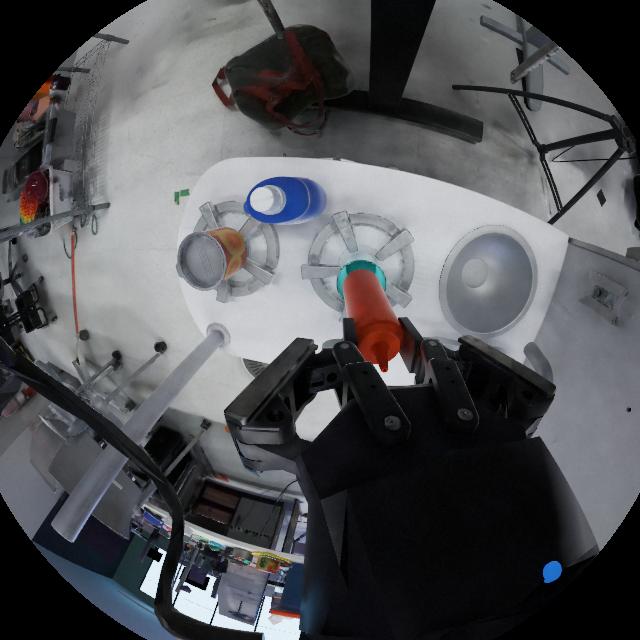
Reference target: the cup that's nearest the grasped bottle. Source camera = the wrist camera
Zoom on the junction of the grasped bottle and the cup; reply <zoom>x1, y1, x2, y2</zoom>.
<zoom>280, 230, 450, 400</zoom>
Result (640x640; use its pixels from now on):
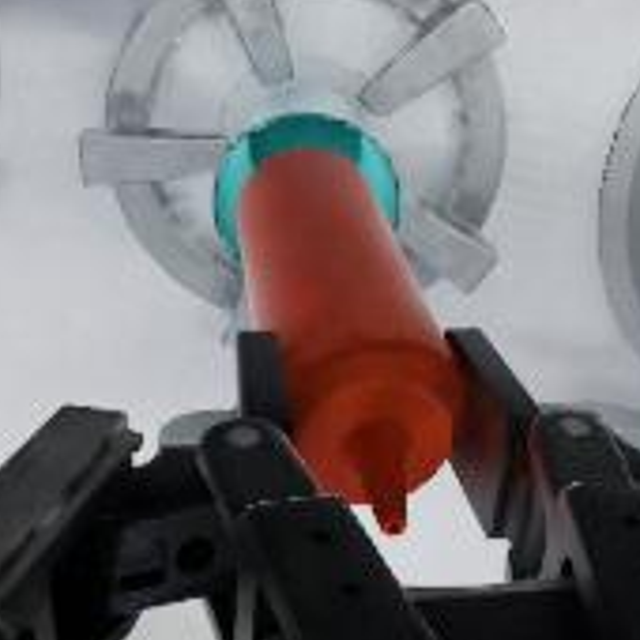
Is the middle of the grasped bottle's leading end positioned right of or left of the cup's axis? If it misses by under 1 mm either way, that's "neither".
neither
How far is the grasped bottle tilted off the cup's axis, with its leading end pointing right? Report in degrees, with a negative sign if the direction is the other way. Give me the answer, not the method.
-7
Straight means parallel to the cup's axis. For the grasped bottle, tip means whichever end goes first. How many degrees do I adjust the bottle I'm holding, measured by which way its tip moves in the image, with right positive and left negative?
7°
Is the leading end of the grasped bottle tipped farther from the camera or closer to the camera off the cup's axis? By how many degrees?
7 degrees closer
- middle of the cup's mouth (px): [306, 205]
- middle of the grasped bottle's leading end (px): [305, 212]
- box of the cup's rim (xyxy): [216, 117, 396, 289]
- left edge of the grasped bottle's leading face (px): [235, 217]
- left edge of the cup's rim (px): [215, 207]
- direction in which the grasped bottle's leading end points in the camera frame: [0.01, -0.53, 0.85]
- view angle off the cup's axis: 17 degrees
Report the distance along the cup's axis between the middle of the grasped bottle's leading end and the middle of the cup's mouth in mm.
Can't tell exactly from this far: roughly 0 to 19 mm. A closer look would help.
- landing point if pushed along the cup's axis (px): [305, 207]
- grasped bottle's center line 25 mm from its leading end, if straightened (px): [306, 247]
